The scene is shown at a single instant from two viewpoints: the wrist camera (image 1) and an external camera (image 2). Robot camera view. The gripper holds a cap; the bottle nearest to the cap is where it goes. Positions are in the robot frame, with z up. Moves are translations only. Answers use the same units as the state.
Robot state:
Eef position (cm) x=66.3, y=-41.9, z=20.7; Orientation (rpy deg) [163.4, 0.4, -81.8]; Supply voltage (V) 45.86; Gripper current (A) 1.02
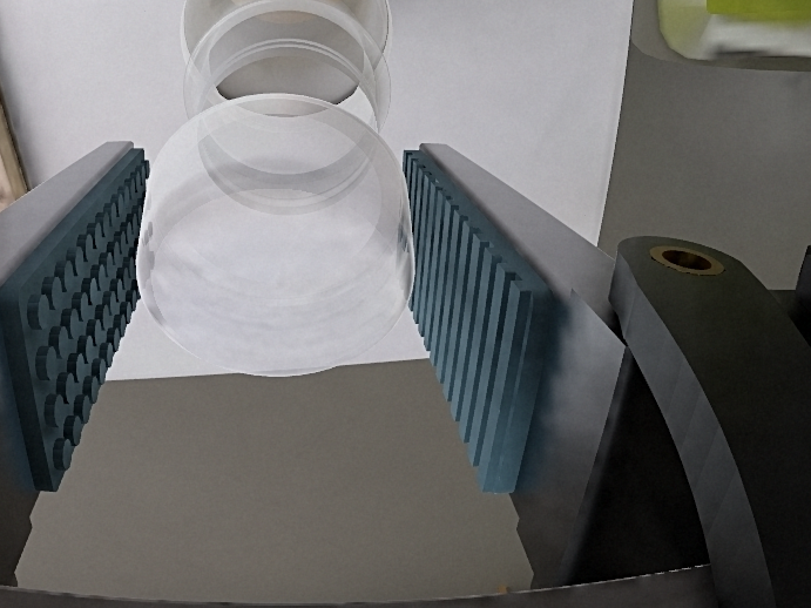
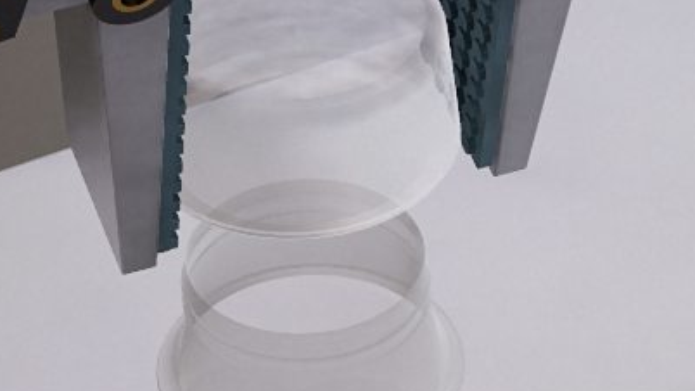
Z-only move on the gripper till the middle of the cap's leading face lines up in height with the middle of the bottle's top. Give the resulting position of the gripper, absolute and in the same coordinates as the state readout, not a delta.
x=66.3, y=-41.9, z=19.0
